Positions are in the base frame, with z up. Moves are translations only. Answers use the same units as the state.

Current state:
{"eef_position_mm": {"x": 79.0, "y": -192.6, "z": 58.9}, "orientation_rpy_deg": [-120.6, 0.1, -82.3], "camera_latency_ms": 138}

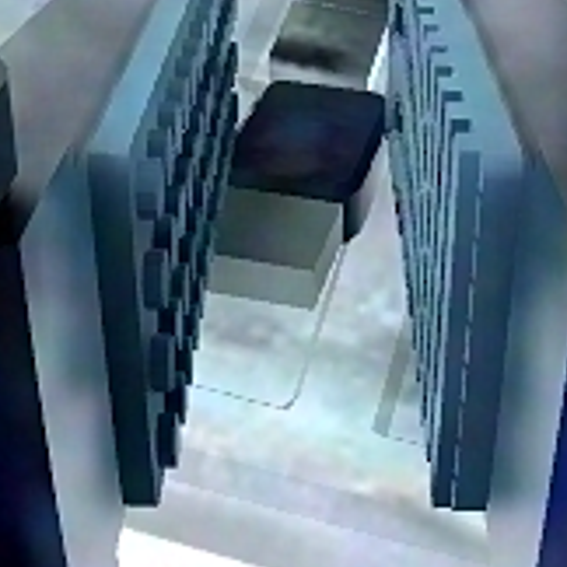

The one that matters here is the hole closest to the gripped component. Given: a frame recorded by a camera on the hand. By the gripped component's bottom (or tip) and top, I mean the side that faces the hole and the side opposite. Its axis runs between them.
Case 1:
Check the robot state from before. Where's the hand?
{"x": 79.0, "y": -192.6, "z": 58.9}

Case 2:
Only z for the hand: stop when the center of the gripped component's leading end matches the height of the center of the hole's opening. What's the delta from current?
{"x": 0.0, "y": 0.0, "z": -7.7}

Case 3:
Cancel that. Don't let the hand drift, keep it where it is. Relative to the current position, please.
{"x": 0.0, "y": 0.0, "z": 0.0}
